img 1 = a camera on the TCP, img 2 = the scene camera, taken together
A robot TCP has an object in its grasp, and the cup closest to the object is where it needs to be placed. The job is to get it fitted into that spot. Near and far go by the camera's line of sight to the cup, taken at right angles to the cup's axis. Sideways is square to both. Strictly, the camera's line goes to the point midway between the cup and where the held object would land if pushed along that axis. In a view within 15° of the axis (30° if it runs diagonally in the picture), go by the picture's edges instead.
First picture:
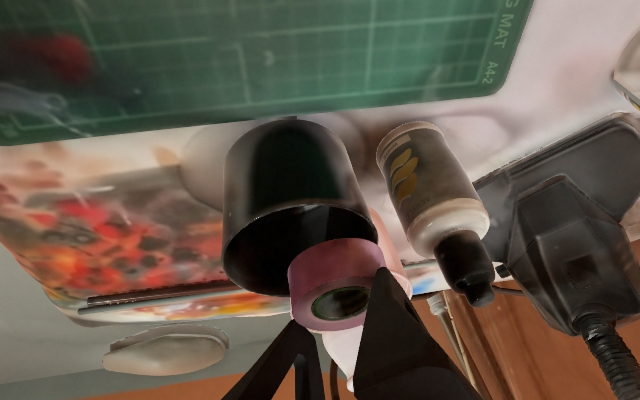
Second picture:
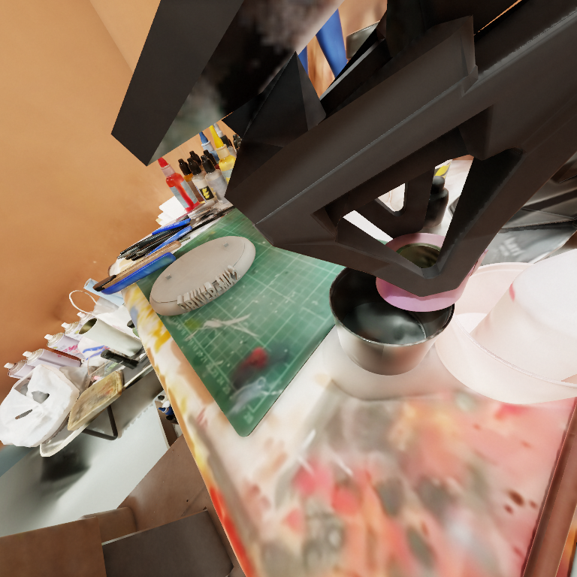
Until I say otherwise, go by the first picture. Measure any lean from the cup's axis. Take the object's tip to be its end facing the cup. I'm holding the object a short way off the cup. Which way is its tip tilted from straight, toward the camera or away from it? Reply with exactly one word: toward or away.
away
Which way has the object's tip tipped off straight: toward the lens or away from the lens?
Away from the lens, by 2°.
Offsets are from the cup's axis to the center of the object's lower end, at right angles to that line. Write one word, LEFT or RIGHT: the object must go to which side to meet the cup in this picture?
LEFT
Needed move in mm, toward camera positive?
11.8 mm
